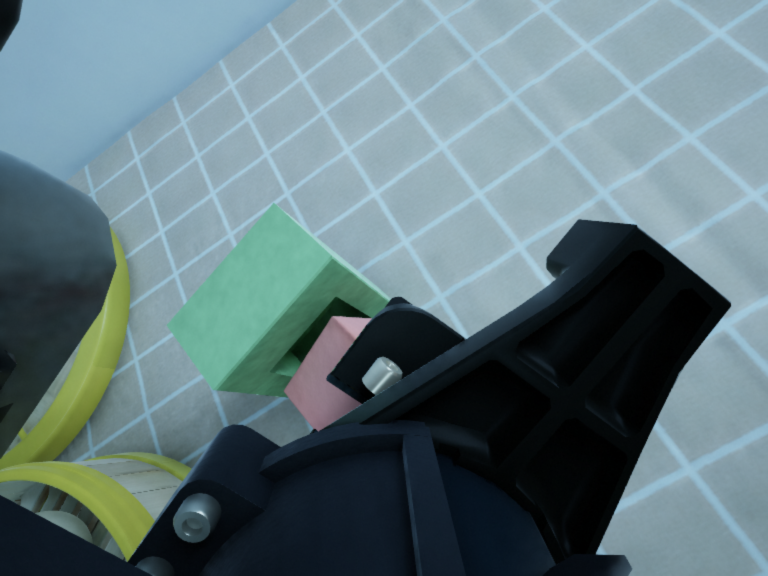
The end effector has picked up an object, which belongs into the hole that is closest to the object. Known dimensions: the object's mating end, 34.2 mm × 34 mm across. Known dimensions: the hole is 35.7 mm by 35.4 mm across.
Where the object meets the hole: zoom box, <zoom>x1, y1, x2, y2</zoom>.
<zoom>240, 210, 460, 430</zoom>
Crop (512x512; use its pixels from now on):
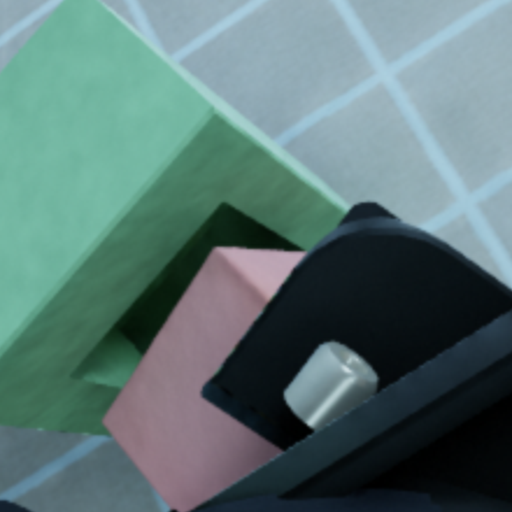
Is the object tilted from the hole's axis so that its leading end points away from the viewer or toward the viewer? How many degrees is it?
away, 2°
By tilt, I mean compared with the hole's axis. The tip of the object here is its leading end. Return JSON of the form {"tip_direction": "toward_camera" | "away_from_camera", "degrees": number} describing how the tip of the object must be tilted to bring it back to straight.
{"tip_direction": "toward_camera", "degrees": 2}
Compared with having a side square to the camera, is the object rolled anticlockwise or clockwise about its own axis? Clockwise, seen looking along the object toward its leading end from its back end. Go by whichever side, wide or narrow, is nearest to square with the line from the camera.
anticlockwise
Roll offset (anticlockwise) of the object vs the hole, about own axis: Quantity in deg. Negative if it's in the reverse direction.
15
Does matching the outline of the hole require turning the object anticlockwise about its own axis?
no
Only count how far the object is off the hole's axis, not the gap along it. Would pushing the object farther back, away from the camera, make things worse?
No
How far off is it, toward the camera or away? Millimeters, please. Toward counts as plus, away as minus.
+1.7 mm
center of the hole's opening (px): (199, 309)
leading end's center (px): (223, 331)
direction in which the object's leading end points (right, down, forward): [-0.67, -0.59, 0.46]
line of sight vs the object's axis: 64°
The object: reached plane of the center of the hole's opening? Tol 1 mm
no
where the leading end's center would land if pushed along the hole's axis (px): (197, 303)
